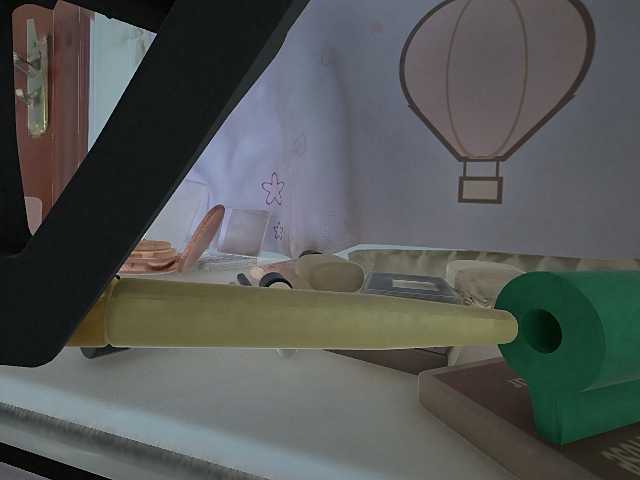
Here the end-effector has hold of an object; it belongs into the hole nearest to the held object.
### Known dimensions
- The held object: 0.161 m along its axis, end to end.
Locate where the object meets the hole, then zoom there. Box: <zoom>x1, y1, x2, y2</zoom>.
<zoom>340, 190, 570, 420</zoom>
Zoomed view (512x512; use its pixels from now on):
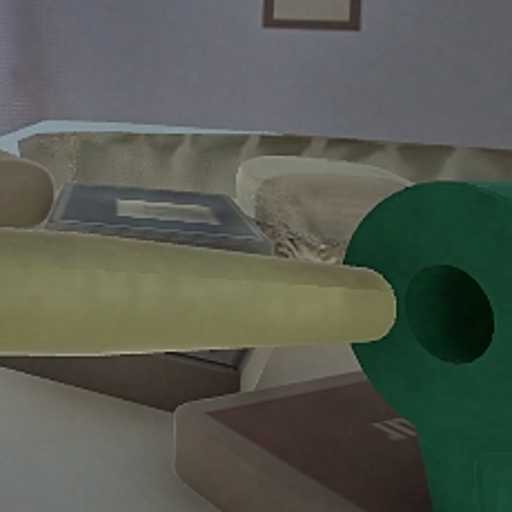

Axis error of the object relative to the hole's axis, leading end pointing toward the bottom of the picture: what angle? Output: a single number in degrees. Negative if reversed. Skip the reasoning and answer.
+6

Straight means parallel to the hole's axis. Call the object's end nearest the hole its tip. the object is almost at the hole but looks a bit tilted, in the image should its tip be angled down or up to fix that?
its tip should be angled up.

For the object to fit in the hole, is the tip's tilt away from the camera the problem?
No

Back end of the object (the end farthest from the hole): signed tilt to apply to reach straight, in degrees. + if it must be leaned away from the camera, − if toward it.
-3°

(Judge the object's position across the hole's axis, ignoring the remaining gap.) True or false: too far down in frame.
False

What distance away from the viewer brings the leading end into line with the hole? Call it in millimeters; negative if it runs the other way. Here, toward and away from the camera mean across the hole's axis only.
+1.6

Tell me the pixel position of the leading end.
(374, 304)

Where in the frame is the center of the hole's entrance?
(447, 313)

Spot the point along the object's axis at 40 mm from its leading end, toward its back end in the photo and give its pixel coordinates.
(13, 293)

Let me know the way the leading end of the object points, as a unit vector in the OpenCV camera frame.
[0.95, 0.10, 0.31]

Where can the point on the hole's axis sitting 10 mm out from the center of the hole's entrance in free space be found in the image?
(381, 320)

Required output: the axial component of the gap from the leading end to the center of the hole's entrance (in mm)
12.4 mm
